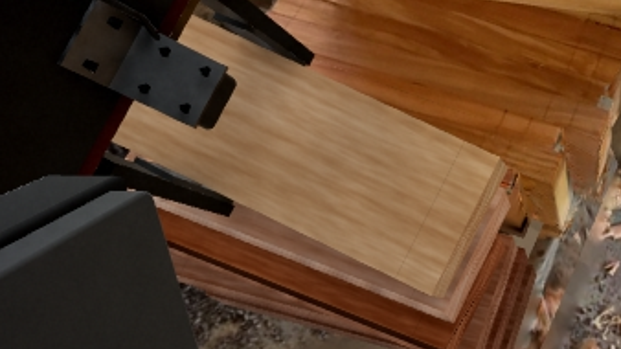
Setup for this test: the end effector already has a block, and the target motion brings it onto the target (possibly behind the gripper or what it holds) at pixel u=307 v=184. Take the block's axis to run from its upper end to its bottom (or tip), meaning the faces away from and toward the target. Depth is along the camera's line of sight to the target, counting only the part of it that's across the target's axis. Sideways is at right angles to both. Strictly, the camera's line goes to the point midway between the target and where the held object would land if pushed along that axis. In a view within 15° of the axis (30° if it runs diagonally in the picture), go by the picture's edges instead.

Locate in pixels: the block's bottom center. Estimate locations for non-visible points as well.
(307, 152)

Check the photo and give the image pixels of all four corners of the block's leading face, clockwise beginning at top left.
(178, 14), (508, 168), (443, 298), (111, 137)

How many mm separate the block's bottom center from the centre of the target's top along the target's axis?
15.2 mm

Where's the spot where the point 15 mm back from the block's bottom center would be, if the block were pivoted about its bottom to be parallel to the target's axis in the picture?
(295, 138)

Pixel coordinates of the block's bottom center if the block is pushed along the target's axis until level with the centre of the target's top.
(319, 165)

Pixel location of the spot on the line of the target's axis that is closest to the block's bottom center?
(295, 171)

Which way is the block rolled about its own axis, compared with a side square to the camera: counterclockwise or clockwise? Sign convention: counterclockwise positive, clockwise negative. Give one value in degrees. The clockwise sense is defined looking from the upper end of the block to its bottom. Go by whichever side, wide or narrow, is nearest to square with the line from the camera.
+3.2

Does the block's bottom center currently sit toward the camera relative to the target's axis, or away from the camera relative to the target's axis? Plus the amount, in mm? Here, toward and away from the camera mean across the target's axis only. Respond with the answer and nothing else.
5.1 mm away

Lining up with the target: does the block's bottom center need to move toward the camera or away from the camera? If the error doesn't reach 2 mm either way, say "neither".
Toward

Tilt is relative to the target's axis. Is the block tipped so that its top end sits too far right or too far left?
left

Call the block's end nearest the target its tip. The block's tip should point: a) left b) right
a

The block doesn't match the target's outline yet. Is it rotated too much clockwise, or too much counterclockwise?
It's rotated too much clockwise.

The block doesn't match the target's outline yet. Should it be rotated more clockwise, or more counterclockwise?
It should be rotated more counterclockwise.

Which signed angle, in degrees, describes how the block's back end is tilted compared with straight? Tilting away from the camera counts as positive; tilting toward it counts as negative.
-8.0°
